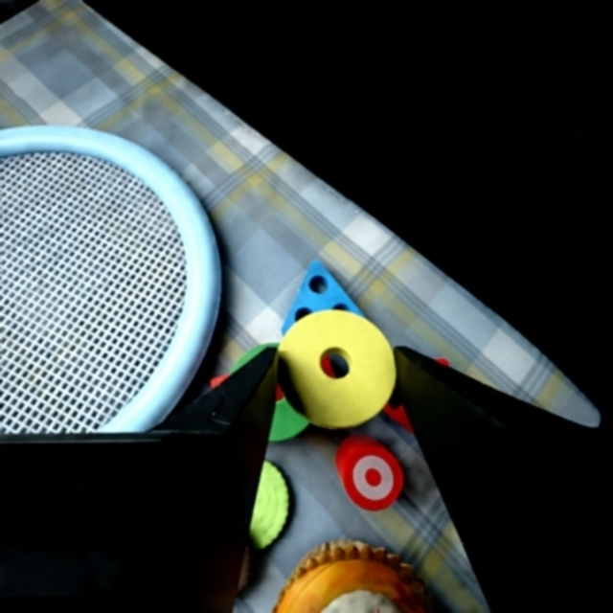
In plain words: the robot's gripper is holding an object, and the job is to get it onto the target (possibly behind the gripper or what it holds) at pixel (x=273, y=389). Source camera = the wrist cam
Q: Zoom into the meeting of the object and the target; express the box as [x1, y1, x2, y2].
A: [130, 260, 440, 570]
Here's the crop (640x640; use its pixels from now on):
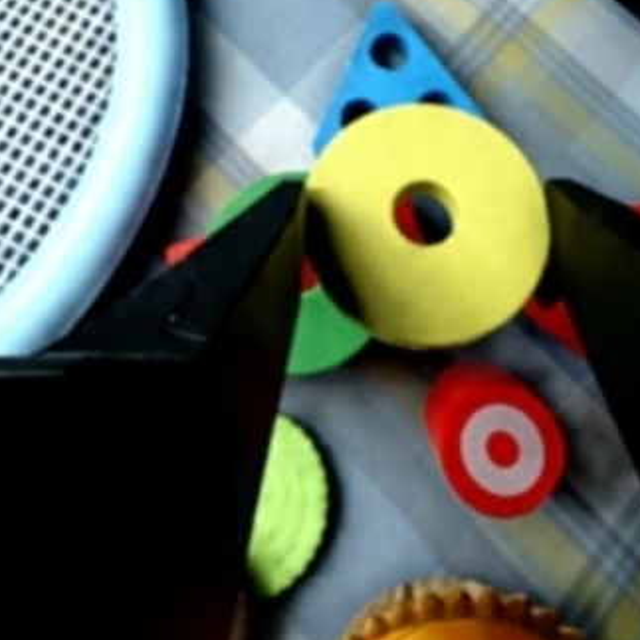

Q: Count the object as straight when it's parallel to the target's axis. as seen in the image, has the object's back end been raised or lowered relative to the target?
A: it's been raised.

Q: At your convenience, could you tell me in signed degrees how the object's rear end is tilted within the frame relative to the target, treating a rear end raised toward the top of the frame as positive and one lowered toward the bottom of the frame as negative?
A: +14°

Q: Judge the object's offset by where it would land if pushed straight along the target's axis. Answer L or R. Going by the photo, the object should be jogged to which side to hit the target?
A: L

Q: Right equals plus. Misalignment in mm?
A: 25 mm

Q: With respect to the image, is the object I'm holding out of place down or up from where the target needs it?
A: up

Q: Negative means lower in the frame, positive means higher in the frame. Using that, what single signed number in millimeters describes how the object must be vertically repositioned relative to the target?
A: -9 mm
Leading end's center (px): [421, 225]
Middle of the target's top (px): [296, 268]

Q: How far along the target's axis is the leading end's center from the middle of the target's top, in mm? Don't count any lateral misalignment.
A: Can't tell exactly when looking along the axis: probably 19 to 34 mm. A side view would help.
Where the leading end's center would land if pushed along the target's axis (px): [409, 229]
